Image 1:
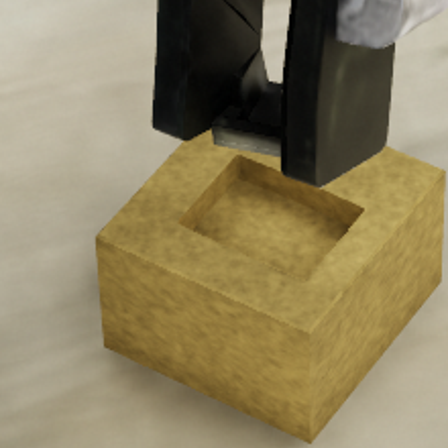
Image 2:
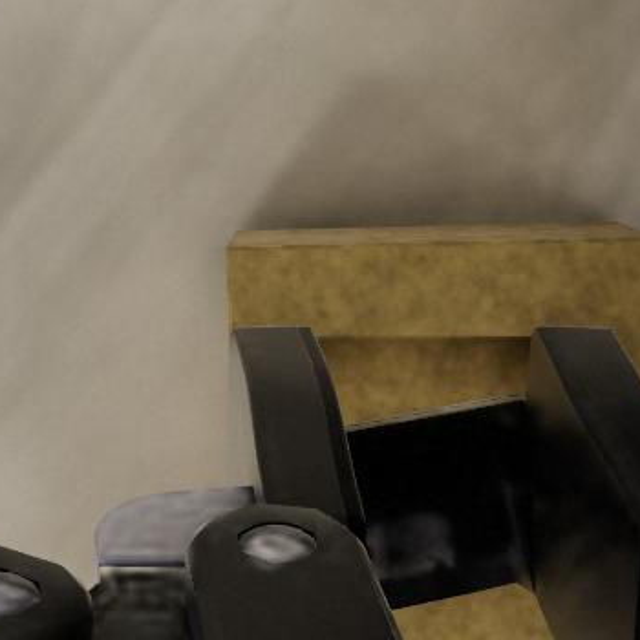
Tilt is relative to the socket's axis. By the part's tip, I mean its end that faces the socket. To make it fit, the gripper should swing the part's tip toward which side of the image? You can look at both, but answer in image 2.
Right

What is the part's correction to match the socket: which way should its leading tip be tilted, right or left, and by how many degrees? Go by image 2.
Right, 7 degrees

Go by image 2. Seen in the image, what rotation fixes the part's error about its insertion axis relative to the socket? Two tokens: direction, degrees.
clockwise 10

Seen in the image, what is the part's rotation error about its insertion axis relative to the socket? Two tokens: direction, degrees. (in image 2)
anticlockwise 10

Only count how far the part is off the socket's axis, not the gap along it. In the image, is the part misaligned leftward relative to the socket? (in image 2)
Yes

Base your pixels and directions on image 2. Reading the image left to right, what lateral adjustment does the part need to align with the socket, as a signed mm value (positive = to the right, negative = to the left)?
+3 mm

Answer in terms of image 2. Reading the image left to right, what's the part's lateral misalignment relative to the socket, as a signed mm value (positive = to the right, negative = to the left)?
-3 mm

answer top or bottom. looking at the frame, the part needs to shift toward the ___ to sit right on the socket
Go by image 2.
top

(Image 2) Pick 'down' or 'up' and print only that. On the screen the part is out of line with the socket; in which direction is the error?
down

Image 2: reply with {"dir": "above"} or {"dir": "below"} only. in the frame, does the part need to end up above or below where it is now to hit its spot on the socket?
{"dir": "above"}
